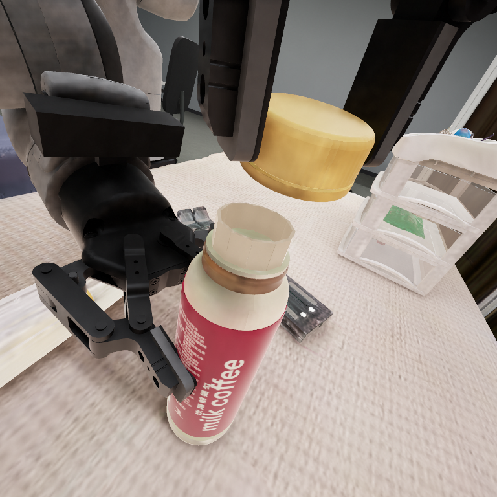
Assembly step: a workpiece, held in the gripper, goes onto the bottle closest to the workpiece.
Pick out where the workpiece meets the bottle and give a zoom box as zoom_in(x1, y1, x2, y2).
zoom_in(190, 80, 410, 300)
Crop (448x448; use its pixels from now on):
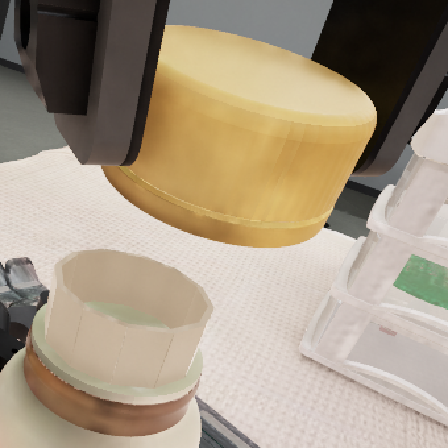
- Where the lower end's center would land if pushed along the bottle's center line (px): [169, 303]
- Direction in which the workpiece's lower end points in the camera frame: [-0.20, 0.69, 0.69]
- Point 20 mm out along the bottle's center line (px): [164, 192]
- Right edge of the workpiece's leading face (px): [324, 215]
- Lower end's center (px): [212, 180]
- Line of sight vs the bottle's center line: 63.9°
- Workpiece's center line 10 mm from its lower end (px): [233, 122]
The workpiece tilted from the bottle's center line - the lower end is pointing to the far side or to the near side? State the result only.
Far side
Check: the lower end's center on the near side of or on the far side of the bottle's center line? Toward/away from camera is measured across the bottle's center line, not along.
Near side
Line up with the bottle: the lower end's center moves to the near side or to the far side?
Far side
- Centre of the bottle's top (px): [135, 285]
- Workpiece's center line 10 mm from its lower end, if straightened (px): [234, 119]
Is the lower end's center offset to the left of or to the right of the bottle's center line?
Right
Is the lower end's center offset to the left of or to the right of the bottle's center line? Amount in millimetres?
8 mm right
